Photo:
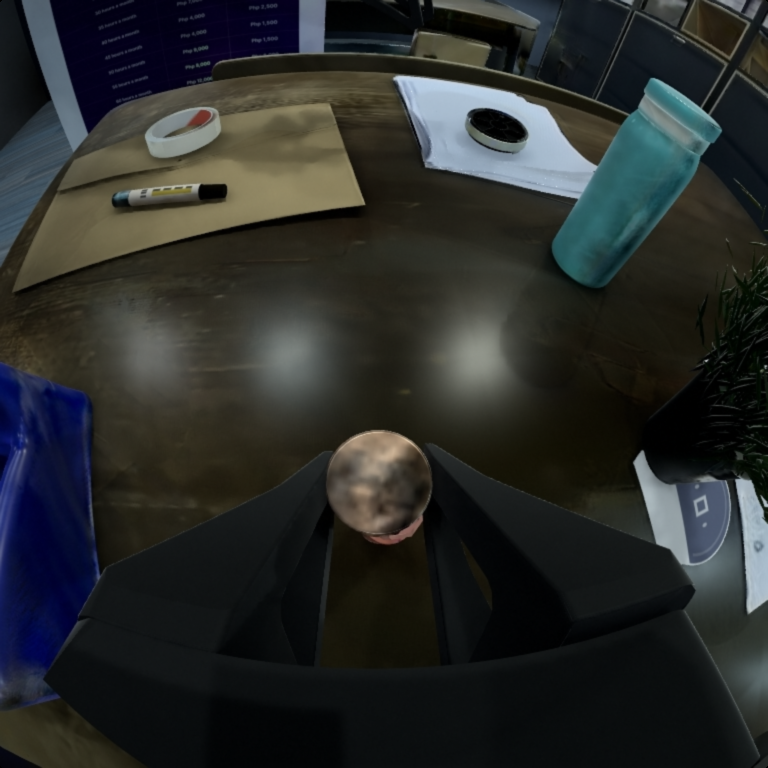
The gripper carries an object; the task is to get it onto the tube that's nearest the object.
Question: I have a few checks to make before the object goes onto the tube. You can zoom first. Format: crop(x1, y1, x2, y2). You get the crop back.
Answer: crop(270, 420, 470, 620)
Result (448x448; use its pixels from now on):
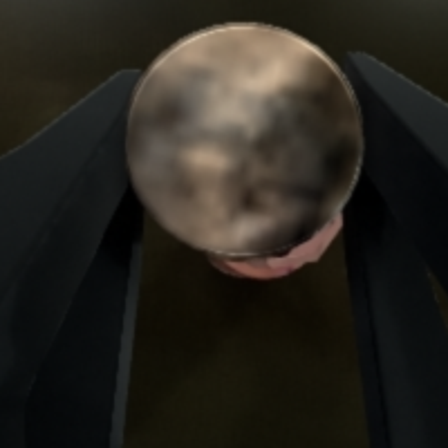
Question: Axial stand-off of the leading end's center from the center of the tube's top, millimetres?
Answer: Unclear when looking along the axis: probably 23 to 39 mm. A look from the side would settle it.
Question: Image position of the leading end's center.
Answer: (242, 175)
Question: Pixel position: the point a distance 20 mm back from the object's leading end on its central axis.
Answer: (243, 157)
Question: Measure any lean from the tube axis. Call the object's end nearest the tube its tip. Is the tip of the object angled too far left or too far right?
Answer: Too far right
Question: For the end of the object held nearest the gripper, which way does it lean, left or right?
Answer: left
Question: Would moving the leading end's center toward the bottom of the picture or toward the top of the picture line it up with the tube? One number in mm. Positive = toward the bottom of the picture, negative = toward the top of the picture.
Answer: 3.5
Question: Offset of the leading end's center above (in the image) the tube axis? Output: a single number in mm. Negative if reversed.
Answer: 3.5
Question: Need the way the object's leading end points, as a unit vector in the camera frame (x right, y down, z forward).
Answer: [-0.02, 0.41, 0.91]
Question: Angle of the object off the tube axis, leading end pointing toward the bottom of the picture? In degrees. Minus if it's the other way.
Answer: 0
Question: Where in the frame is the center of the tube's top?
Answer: (286, 210)
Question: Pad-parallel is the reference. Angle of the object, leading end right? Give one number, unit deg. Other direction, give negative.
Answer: 1
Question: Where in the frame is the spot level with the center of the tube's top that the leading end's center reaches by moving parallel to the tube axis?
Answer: (229, 190)
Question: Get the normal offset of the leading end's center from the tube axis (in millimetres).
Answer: 10.7 mm
